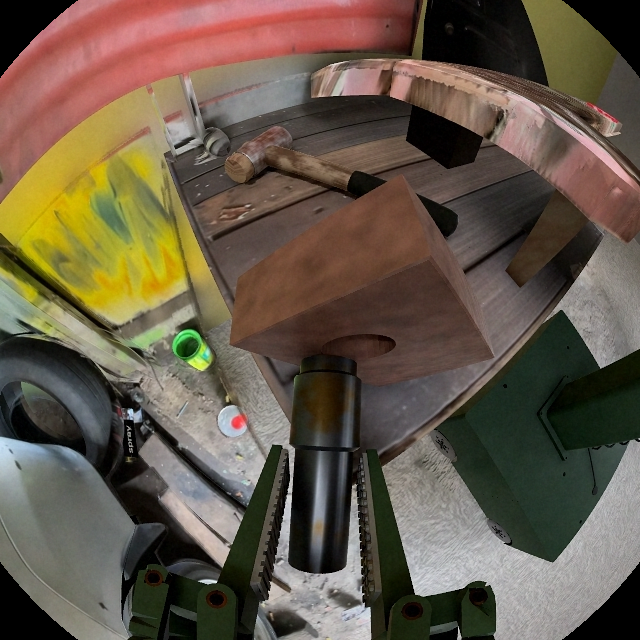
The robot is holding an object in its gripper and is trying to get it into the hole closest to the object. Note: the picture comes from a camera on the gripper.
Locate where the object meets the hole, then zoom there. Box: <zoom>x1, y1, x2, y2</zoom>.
<zoom>160, 270, 490, 600</zoom>
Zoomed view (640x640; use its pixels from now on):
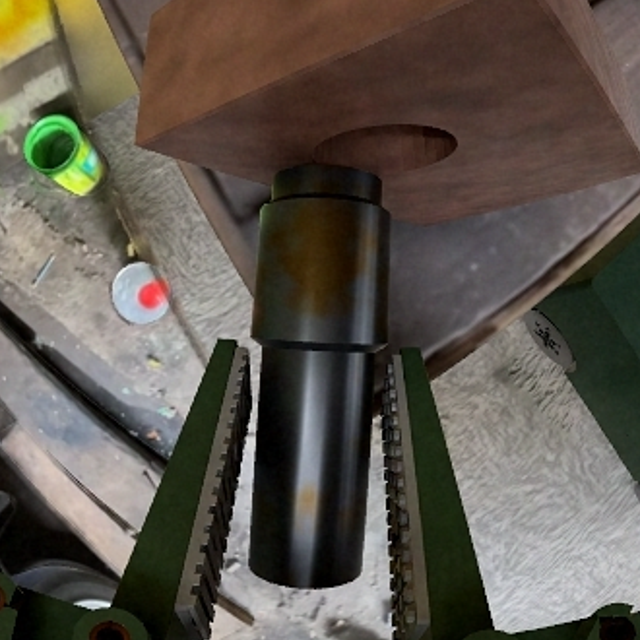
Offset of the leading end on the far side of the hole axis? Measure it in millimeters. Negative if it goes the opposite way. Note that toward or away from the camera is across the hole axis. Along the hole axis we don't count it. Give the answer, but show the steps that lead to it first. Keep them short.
Leading end at (327, 175), hole at (385, 152)
Gap along the axis ≈ 2.6 mm
Pushed straight in, it lands at (327, 166)
Its miss has a component of 10.1 px to the far side
Scale that way ≈ 1.23 px/mm
Offset = 10.1 / 1.23 = 8.2 mm
Answer: 8.2
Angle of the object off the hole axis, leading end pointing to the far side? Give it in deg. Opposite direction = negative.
1
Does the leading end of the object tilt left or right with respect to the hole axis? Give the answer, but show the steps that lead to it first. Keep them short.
Leading end at (327, 175)
50 mm back along its center line: (317, 365)
If it were straight, that would be at (334, 365)
The difference has a component of 16.4 px left
At about 4.07 px/mm, that's 16.4 / 4.07 = 4.0 mm
Its back end leans asin(4.0 / 50) = 5° that way, so its leading end points right
Answer: Right
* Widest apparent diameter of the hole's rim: 146 px
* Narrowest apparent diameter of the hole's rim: 49 px
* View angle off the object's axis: 72 degrees
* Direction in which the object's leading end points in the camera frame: [0.06, -0.90, 0.44]
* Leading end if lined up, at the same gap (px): (385, 162)
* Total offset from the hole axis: 17.3 mm
